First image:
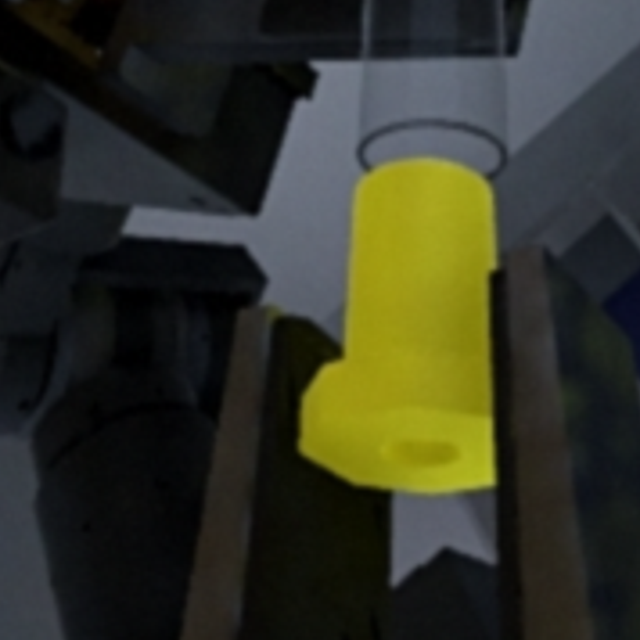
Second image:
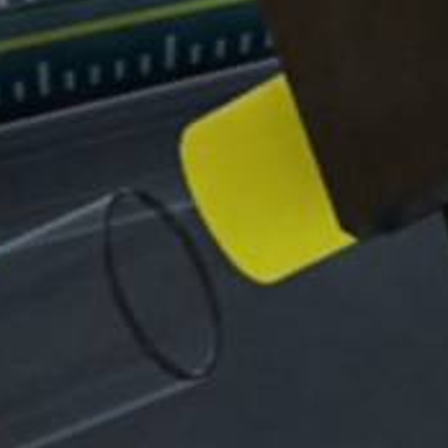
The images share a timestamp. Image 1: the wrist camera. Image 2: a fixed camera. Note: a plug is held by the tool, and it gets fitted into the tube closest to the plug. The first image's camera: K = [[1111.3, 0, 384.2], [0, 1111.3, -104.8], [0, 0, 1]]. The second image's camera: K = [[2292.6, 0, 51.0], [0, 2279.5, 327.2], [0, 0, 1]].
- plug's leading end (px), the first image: (423, 194)
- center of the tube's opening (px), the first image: (432, 159)
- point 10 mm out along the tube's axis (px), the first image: (431, 238)
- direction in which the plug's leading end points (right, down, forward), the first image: [0.03, -0.71, 0.70]
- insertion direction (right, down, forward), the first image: [0.04, -0.78, 0.63]
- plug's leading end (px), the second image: (227, 205)
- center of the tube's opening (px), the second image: (166, 283)
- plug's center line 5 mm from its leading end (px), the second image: (274, 180)
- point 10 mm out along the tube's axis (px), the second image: (260, 243)
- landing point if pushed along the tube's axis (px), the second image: (163, 234)
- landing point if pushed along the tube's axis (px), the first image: (424, 139)
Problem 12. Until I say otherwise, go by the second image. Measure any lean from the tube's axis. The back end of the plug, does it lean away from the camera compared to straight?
Yes
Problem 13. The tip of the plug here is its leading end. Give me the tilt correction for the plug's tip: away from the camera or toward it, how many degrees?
Away from the camera, 5°
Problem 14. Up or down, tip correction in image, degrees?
Up 3°
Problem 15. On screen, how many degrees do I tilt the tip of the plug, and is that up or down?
3°, up
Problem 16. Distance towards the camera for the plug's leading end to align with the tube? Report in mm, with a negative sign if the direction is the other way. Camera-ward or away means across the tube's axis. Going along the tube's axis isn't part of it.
4
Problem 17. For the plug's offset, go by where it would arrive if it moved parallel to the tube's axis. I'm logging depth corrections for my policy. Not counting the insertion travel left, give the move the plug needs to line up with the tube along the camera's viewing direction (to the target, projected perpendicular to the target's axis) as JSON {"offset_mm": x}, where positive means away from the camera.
{"offset_mm": -4}
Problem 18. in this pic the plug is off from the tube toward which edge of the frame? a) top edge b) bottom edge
a
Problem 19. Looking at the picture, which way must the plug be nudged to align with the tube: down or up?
Down
